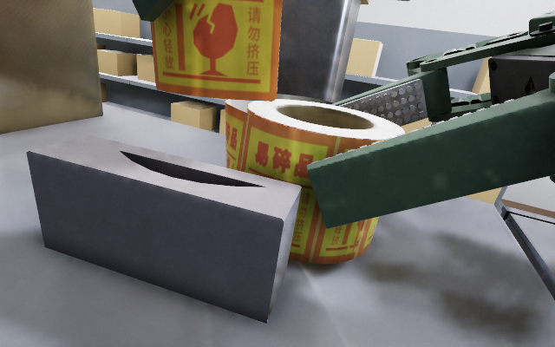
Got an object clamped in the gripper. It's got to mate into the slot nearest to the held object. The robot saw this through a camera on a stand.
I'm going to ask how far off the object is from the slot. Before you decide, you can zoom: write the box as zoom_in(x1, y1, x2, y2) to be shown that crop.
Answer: zoom_in(50, 0, 370, 320)
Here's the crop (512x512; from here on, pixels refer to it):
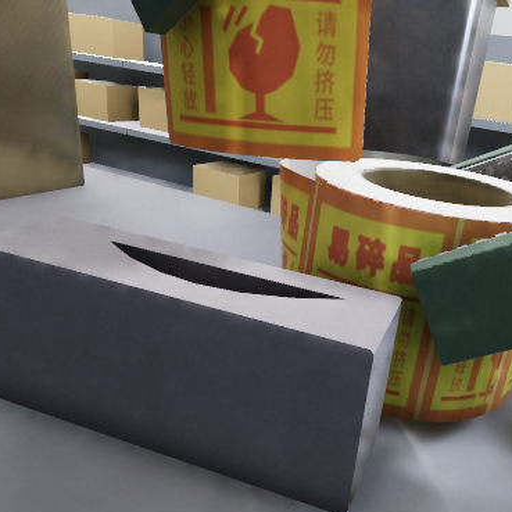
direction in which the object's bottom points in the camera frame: [-0.06, 0.93, 0.36]
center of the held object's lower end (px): (253, 153)

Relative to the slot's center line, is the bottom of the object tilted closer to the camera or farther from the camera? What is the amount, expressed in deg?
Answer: closer, 2°

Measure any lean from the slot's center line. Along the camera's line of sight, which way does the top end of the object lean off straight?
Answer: Away from the camera
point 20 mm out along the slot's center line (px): (210, 174)
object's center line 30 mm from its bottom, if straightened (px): (260, 13)

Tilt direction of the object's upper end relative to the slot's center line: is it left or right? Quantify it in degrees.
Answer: left, 4°

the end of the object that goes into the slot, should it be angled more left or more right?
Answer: left
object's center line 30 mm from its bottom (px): (250, 12)

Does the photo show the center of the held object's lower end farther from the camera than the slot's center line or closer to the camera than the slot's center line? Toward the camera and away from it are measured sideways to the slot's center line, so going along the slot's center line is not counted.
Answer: farther

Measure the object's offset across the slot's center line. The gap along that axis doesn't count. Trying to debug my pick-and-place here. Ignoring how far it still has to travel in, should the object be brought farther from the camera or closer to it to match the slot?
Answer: Closer
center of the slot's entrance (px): (209, 275)
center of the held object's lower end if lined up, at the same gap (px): (210, 177)
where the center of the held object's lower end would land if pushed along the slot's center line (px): (249, 230)

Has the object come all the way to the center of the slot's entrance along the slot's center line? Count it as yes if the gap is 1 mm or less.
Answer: no

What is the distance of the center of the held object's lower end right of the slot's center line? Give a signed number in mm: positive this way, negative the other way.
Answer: +8

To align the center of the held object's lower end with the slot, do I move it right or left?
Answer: left
